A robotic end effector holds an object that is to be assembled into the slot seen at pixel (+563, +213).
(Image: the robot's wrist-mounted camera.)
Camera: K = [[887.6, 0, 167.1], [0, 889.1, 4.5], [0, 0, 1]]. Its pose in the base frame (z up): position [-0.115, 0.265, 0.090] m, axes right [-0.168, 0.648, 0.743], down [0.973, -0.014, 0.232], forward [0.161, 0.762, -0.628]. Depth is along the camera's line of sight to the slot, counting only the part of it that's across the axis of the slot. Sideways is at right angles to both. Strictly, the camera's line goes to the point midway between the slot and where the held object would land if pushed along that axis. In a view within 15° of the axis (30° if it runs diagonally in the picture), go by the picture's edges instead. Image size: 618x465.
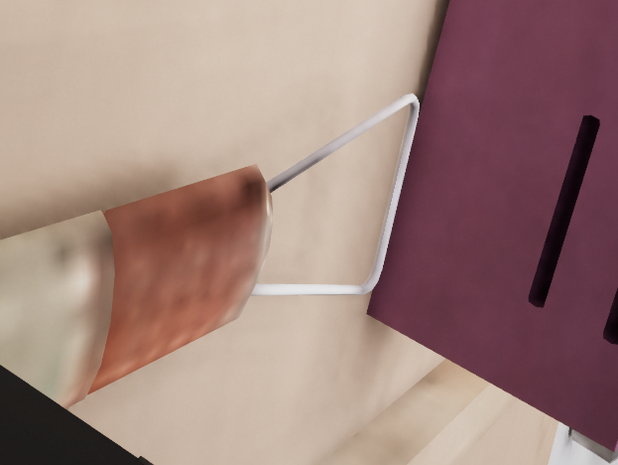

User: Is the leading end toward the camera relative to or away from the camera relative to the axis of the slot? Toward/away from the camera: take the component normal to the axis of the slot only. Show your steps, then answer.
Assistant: Leading end at [397, 191], slot at [563, 213]
Gap along the axis ≈ 34.5 mm
Pushed straight in, it lands at [463, 165]
Its miss has a component of 61.4 px away from the camera
Scale that way ≈ 4.21 px/mm
Offset = 61.4 / 4.21 = 14.6 mm
So: away
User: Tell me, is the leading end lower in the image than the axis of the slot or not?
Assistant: no
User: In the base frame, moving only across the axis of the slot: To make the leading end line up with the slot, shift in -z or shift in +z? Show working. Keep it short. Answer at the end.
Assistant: Move down in the image ≈ 18.3 mm, along [0.70, 0.00, 0.71]
Move away from the camera ≈ -14.6 mm, along [0.71, 0.00, -0.70]
z: 18.3 × 0.71 + -14.6 × -0.7 = 23.2 mm
So: +z
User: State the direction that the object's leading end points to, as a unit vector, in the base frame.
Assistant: [-0.05, 1.00, 0.03]
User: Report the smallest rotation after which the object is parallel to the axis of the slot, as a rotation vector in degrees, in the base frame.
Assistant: [-1, 0, -3]
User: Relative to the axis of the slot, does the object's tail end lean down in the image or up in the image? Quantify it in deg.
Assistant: down, 1°
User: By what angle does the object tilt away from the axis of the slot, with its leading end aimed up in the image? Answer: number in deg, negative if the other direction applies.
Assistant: 1
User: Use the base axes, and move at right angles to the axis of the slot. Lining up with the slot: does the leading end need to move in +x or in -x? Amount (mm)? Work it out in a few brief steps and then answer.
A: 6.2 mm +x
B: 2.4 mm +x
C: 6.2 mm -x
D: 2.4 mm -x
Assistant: Move down in the image ≈ 18.3 mm, along [0.70, 0.00, 0.71]
Move away from the camera ≈ -14.6 mm, along [0.71, 0.00, -0.70]
x: 18.3 × 0.7 + -14.6 × 0.71 = 2.4 mm
So: B
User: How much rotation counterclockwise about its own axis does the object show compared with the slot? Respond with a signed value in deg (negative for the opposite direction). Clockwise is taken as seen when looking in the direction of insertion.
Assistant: 1
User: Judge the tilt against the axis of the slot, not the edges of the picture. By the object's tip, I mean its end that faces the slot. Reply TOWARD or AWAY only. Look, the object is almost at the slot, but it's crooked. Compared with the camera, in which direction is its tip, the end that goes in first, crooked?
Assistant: TOWARD
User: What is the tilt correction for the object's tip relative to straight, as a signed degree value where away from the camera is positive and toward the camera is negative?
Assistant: +3°
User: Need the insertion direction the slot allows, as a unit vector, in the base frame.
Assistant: [0.00, 1.00, 0.00]
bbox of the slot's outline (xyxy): [526, 112, 601, 310]
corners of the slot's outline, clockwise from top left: [584, 112], [601, 118], [542, 310], [526, 302]
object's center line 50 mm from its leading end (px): [249, 255]
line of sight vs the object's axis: 31°
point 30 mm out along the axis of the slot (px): [515, 243]
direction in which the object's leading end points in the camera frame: [0.67, -0.05, 0.74]
